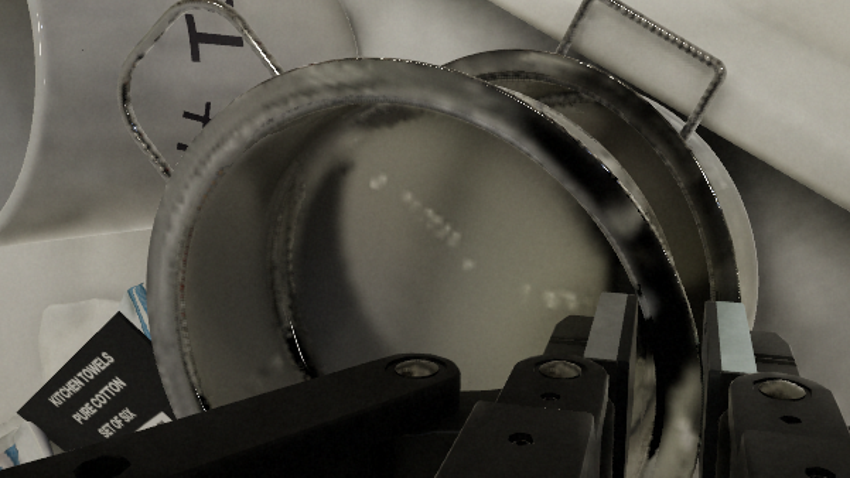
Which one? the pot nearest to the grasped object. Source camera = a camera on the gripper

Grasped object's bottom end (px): (462, 294)
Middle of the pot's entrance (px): (504, 287)
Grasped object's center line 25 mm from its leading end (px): (407, 347)
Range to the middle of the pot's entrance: 18.5 cm
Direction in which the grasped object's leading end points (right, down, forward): [0.35, -0.24, 0.91]
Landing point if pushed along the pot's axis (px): (504, 281)

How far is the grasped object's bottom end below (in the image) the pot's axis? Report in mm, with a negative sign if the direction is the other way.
-1

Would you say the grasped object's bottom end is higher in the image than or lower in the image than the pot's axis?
Higher

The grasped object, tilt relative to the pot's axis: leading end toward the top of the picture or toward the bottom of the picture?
Up

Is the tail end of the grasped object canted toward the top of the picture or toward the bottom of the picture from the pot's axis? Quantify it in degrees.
Down, 14.2°

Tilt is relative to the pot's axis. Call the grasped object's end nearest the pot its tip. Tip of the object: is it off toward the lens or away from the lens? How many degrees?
Away from the lens, 7.8°

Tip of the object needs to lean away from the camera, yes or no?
No
